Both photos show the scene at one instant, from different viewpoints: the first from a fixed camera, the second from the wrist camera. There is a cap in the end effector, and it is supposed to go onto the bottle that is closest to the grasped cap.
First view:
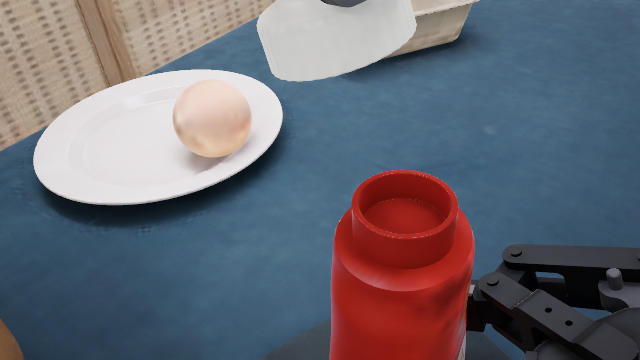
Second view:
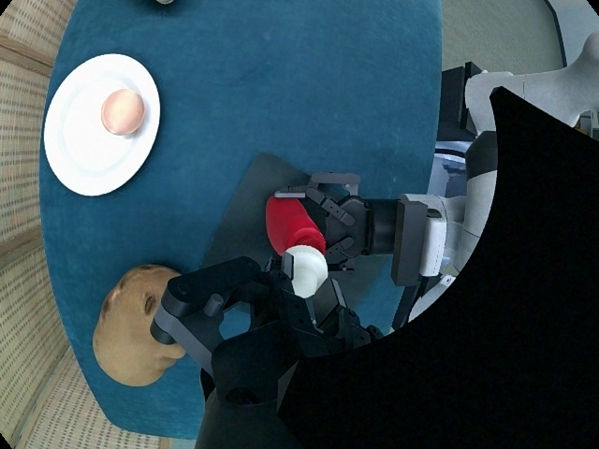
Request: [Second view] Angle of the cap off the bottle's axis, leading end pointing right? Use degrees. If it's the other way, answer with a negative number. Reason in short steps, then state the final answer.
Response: Leading end at [301, 268]
30 mm back along its center line: [302, 288]
If it were straight, that would be at [314, 286]
The difference has a component of 11.2 px left
At about 1.44 px/mm, that's 11.2 / 1.44 = 7.8 mm
Its tail end leans asin(7.8 / 30) = 15° that way, so its leading end points right
Answer: 15
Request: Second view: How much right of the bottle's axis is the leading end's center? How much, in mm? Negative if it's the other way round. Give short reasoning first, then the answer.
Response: Leading end at [301, 268], bottle at [310, 253]
Gap along the axis ≈ 41.0 mm
Pushed straight on, it lands at [289, 249]
Its miss has a component of 21.0 px left
Scale that way ≈ 1.03 px/mm
Offset = 21.0 / 1.03 = 20.4 mm
Answer: -20.4
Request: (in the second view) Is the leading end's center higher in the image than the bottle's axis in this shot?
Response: yes
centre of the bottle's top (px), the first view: [404, 201]
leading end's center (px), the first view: [342, 46]
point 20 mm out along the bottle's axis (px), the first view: [406, 142]
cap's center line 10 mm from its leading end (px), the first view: [331, 9]
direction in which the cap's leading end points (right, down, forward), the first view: [0.30, 0.81, 0.51]
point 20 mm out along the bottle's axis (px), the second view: [317, 262]
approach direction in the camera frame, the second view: [-0.27, -0.26, 0.93]
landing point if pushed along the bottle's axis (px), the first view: [347, 172]
